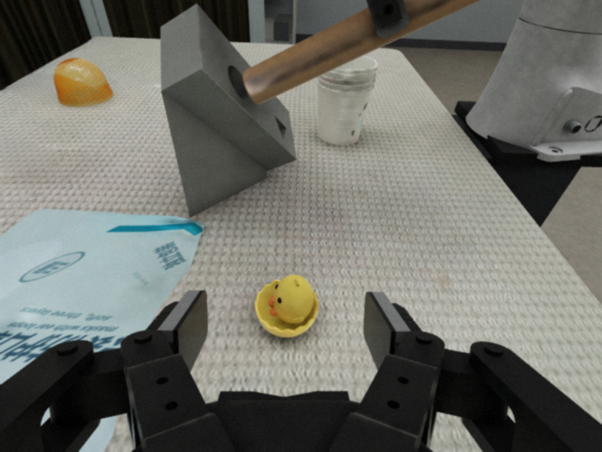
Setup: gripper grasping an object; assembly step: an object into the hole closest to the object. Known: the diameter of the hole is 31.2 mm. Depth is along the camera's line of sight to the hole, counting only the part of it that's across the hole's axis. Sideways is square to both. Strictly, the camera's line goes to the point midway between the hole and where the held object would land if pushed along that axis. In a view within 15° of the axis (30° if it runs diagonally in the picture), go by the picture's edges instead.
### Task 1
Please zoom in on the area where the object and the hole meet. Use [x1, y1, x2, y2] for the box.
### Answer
[200, 0, 360, 160]
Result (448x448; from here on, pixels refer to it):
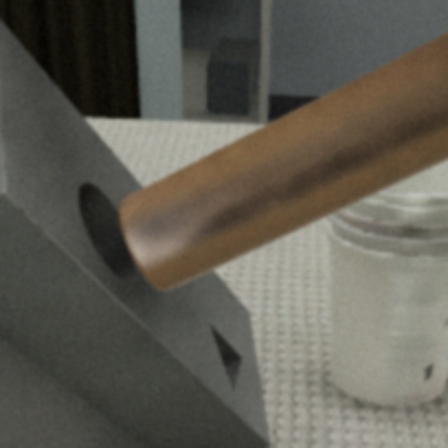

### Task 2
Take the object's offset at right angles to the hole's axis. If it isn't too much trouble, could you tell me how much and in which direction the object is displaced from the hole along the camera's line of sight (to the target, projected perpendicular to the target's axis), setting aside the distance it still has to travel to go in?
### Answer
10 mm toward the camera

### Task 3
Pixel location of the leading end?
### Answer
[143, 246]

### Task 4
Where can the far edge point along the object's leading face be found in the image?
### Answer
[157, 239]

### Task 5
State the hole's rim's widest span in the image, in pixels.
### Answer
108 px

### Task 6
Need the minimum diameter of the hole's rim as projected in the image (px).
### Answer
37 px

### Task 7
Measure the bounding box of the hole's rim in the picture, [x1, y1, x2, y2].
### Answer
[78, 182, 136, 281]

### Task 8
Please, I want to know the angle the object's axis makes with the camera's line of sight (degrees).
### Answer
69°

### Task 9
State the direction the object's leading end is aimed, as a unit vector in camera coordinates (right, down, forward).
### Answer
[-0.89, 0.27, 0.36]

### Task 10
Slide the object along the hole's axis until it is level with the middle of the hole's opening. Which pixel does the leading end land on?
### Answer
[110, 263]
